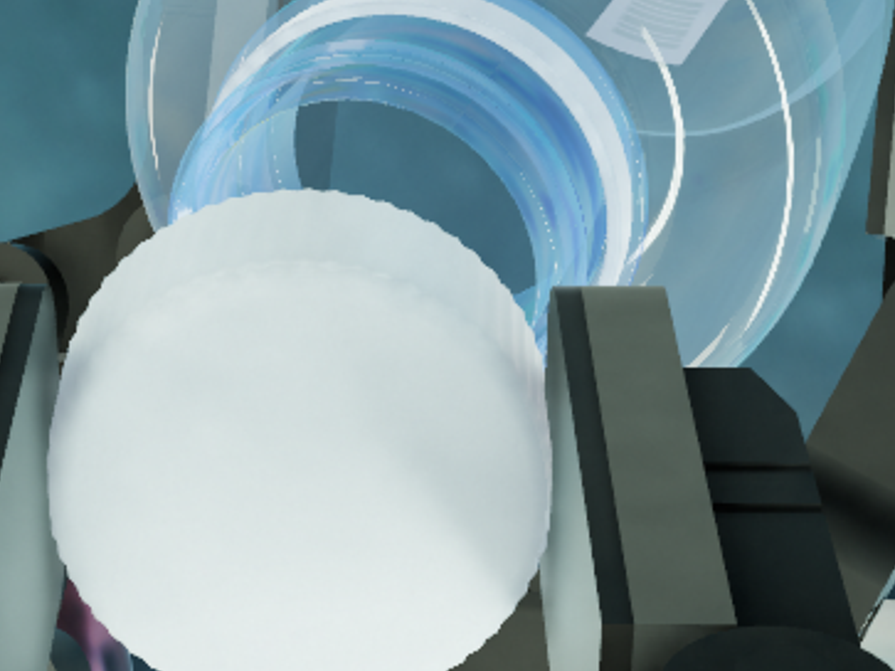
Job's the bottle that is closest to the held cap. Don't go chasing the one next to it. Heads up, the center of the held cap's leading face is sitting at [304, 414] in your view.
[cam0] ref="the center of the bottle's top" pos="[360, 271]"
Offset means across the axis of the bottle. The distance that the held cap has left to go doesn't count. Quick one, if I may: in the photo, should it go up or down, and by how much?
Up, 6 mm
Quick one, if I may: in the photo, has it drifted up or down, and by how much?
Down, 6 mm
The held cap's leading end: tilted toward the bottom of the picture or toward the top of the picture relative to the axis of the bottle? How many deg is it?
Up, 1°
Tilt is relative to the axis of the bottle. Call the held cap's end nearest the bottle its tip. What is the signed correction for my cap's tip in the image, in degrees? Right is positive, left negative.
15°
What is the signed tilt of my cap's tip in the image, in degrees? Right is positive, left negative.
-15°
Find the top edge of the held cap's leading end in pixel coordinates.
[305, 186]
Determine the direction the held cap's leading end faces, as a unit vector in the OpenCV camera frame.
[0.04, -0.41, 0.91]
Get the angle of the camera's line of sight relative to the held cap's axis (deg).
27°
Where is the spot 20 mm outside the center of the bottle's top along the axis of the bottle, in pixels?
[271, 389]
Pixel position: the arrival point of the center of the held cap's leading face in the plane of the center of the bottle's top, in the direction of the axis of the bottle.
[353, 346]
